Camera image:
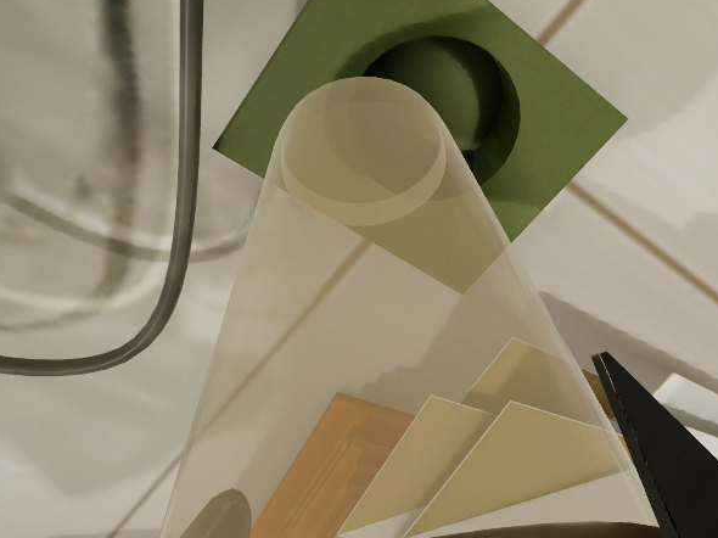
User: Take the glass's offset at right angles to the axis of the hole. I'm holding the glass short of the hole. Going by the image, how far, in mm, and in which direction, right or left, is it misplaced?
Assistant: 19.1 mm, left
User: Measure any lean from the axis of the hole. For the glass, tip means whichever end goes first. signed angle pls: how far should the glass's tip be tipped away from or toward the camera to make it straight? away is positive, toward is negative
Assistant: +16.5°
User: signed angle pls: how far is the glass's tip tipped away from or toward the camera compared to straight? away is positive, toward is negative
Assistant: -16.5°
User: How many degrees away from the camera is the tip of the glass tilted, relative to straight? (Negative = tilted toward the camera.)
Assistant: -16.5°
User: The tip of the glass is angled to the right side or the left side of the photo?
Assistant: It is angled to the left side.
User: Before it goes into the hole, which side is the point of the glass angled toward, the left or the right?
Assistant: It's angled toward the left.
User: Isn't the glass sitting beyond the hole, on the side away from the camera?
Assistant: No
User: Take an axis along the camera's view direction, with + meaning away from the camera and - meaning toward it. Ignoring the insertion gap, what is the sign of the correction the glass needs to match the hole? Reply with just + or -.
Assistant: +
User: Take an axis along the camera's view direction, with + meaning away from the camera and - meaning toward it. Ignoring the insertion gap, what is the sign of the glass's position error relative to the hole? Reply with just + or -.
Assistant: -
